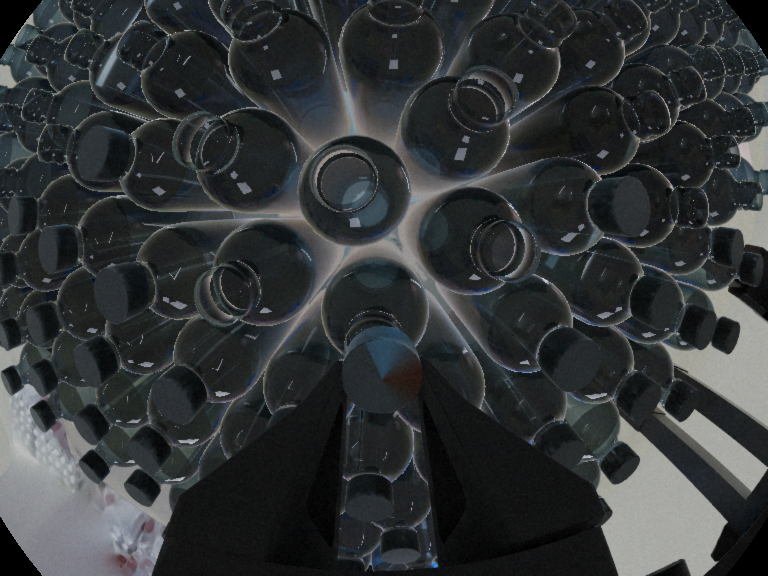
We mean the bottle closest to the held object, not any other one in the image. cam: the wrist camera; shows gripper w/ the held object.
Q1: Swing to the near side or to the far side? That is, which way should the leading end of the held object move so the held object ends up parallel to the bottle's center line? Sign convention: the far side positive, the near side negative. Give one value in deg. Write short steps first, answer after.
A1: Leading end at [381, 360]
10 mm back along its center line: [381, 370]
If it were straight, that would be at [382, 373]
The difference has a component of 2.2 px to the near side
At about 2.44 px/mm, that's 2.2 / 2.44 = 0.9 mm
Its back end leans asin(0.9 / 10) = 5° that way, so its leading end points to the far side
Answer: -5
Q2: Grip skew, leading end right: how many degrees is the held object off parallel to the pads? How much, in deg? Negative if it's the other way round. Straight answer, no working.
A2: 0
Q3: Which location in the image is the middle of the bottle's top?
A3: [374, 355]
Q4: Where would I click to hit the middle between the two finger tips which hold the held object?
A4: [382, 372]
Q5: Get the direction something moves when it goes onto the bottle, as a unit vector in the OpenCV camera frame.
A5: [-0.02, -0.23, 0.97]
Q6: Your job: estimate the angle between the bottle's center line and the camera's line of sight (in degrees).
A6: 26 degrees
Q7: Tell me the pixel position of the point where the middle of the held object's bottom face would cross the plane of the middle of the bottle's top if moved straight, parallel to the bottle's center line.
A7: [381, 356]
